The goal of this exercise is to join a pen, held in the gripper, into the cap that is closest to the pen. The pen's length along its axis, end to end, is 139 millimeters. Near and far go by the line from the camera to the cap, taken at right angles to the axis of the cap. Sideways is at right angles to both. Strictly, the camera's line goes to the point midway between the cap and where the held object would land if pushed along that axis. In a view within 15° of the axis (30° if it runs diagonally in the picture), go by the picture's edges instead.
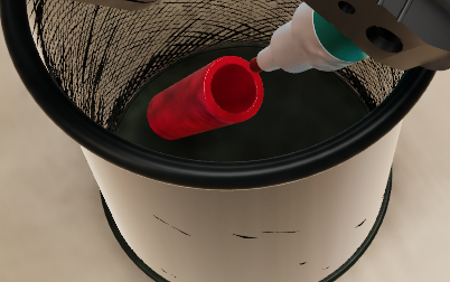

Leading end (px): (253, 66)
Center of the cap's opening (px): (234, 88)
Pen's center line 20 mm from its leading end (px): (292, 48)
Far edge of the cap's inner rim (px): (254, 79)
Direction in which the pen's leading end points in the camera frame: [-0.51, 0.09, 0.86]
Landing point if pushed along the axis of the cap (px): (233, 75)
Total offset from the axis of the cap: 3.3 mm
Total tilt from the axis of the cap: 1°
